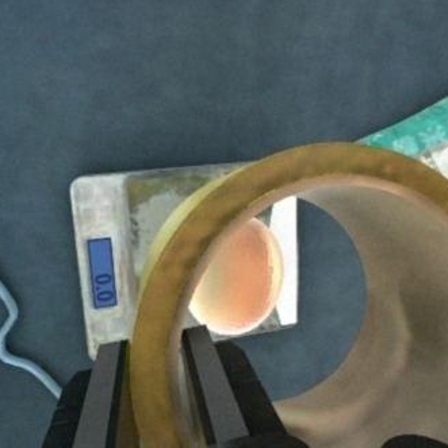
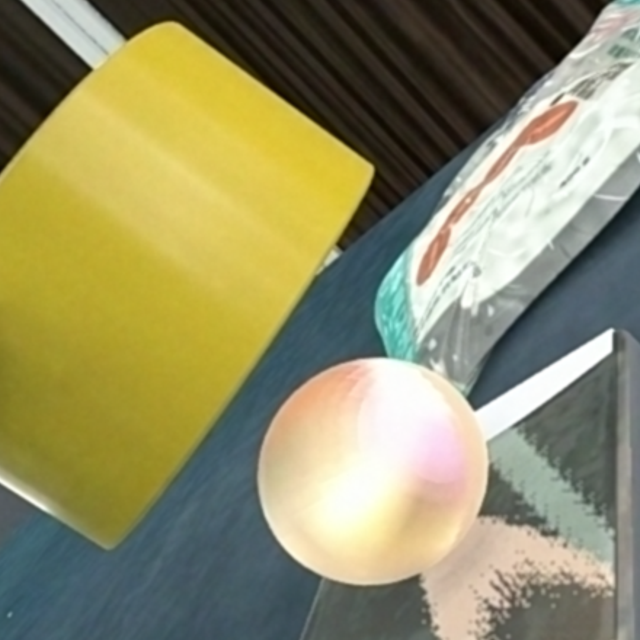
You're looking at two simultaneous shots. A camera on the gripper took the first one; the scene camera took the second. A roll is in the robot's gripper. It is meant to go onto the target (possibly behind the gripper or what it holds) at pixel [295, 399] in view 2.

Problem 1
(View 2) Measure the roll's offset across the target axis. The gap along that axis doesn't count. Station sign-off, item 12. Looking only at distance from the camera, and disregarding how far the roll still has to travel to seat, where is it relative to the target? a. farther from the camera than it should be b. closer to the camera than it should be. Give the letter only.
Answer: a
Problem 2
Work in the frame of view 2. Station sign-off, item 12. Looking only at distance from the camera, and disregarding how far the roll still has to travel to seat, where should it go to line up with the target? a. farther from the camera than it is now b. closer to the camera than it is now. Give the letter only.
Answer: b
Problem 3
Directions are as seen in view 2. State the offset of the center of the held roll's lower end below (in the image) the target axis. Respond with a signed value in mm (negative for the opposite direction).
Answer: 0
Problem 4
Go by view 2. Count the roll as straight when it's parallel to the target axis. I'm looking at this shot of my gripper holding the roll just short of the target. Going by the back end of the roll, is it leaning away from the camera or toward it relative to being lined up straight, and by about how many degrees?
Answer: Away from the camera, 5°
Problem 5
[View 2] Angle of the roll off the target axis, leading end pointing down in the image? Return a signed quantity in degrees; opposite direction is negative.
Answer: -8
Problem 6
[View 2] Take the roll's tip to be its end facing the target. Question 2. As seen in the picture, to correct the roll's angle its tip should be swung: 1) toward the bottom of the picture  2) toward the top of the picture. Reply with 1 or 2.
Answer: 1
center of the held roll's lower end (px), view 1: (271, 297)
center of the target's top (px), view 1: (246, 294)
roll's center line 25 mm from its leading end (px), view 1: (299, 318)
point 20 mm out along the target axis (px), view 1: (263, 316)
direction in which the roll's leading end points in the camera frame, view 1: [-0.17, 0.01, 0.99]
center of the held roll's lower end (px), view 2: (243, 351)
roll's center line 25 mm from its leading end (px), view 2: (151, 288)
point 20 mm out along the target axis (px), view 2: (229, 340)
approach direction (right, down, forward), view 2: [0.71, 0.67, 0.20]
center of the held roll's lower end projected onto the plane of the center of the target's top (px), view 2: (291, 393)
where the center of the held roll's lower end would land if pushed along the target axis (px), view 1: (258, 283)
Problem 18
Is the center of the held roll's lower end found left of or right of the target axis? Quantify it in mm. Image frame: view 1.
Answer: 5 mm right
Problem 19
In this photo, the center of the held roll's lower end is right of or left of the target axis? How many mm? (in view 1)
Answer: 5 mm right
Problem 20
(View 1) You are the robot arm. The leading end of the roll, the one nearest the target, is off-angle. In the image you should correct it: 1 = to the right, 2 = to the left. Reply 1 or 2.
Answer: 2
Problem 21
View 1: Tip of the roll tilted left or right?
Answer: Right
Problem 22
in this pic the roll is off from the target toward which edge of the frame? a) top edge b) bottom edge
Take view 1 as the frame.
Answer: a
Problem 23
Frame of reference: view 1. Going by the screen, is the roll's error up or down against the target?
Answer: The error is up on the screen.
